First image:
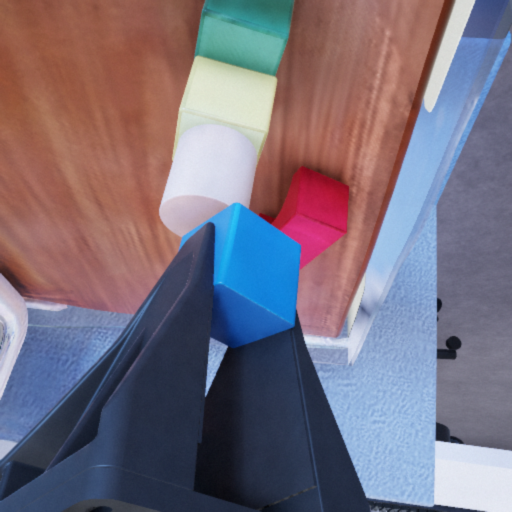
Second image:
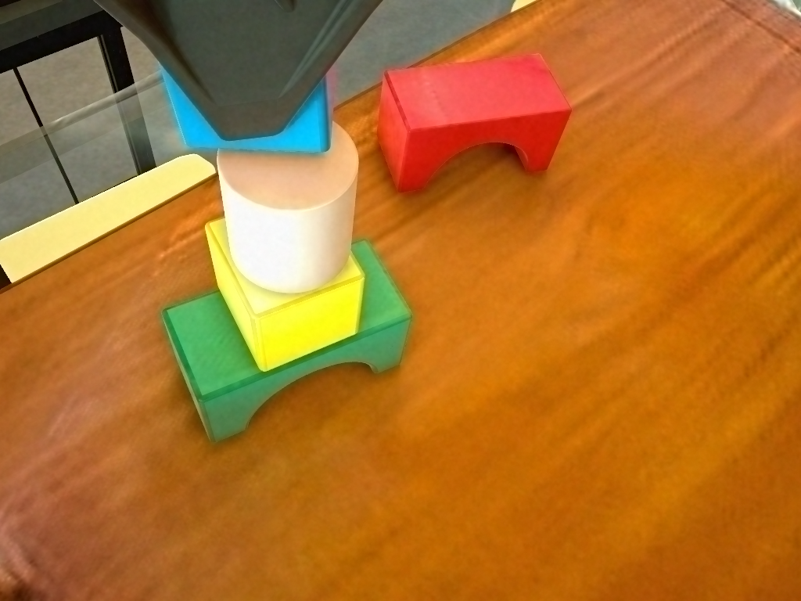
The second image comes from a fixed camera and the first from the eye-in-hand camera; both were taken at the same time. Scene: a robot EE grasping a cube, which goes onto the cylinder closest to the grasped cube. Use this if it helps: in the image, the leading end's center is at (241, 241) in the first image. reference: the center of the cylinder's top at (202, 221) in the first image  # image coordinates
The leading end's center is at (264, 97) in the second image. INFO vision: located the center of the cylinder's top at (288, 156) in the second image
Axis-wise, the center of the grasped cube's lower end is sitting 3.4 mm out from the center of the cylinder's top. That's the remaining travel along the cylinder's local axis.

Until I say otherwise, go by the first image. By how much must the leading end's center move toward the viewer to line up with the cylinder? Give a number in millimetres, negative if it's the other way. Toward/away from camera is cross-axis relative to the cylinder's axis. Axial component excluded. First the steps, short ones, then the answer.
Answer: The first image: leading end at (241, 241), cylinder at (202, 221)
The second image: leading end at (264, 97), cylinder at (288, 156)
Let g be the gap along the axis, d the offset away from the first image's camera, and s the offset to the right in the first image
s ≈ 13.9 mm
In the first image it looks 3.4 mm out along the axis: 0.84 g + 0.54 d - 0.03 s = 3.4
In the second image it looks -4.7 mm across the axis (right is positive): 0.9 d - 0.44 s = -4.7
Solving: g = 3.5 mm, d = 1.6 mm
=> 1.6
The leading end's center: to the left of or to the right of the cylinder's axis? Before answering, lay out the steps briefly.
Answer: Leading end at (241, 241), cylinder at (202, 221)
Gap along the axis ≈ 3.4 mm
Pushed straight on, it lands at (242, 232)
Its miss has a component of 42.2 px to the right
Scale that way ≈ 3.04 px/mm
Offset = 42.2 / 3.04 = 13.9 mm
=> Right
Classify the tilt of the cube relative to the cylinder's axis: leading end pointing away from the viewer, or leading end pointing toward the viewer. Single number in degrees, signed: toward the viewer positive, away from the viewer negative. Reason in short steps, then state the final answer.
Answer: Leading end at (241, 241)
20 mm back along its center line: (232, 293)
If it were straight, that would be at (231, 295)
The difference has a component of 2.3 px toward the viewer
At about 1.41 px/mm, that's 2.3 / 1.41 = 1.6 mm
Its back end leans asin(1.6 / 20) = 5° that way, so its leading end points away from the viewer
=> -5
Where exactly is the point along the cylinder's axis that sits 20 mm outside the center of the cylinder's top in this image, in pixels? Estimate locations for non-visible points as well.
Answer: (189, 275)
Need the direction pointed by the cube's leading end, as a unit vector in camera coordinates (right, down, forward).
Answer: [0.12, -0.81, 0.57]
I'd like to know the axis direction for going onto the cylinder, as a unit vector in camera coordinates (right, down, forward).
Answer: [0.14, -0.85, 0.50]
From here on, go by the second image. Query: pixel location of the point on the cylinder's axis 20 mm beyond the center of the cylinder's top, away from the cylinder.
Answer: (286, 78)
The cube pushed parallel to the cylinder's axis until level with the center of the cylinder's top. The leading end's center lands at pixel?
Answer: (265, 110)
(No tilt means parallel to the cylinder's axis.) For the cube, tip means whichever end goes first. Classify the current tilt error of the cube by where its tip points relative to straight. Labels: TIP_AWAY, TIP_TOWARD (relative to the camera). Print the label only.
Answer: TIP_AWAY
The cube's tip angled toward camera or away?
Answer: away
